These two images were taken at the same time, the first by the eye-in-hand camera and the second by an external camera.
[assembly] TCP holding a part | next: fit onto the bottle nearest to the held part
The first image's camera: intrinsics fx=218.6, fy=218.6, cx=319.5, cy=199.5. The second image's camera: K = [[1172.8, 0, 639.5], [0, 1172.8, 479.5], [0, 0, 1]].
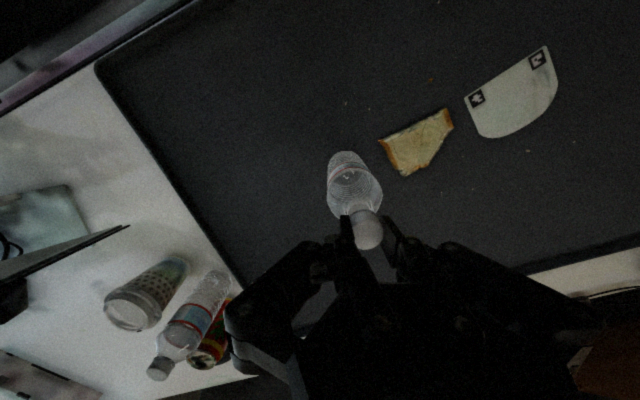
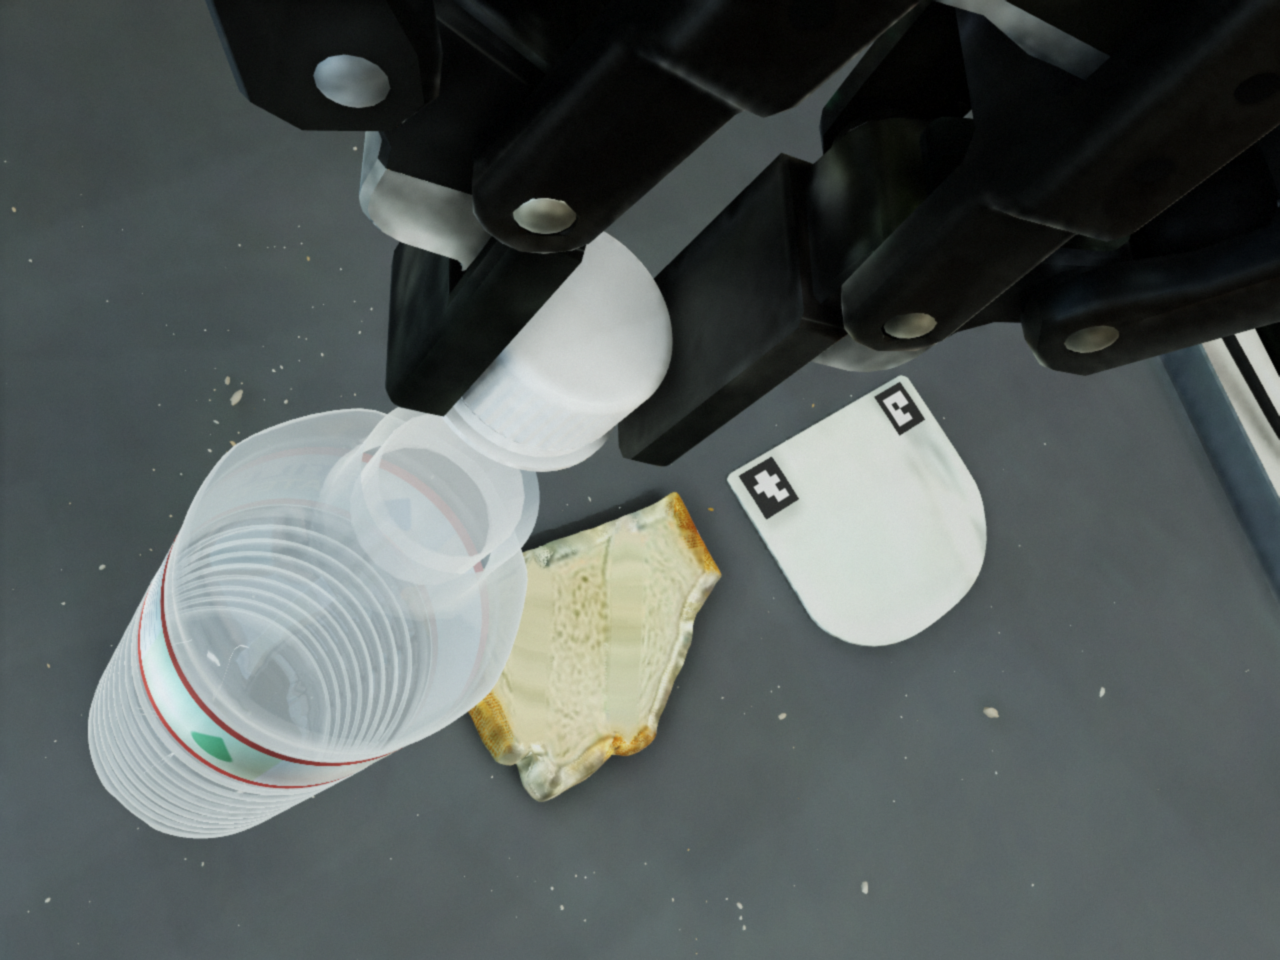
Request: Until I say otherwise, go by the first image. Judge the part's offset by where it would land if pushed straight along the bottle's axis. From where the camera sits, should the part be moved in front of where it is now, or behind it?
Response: behind

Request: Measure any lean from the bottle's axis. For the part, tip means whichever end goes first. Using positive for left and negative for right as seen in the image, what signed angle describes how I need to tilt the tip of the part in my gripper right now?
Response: -1.6°
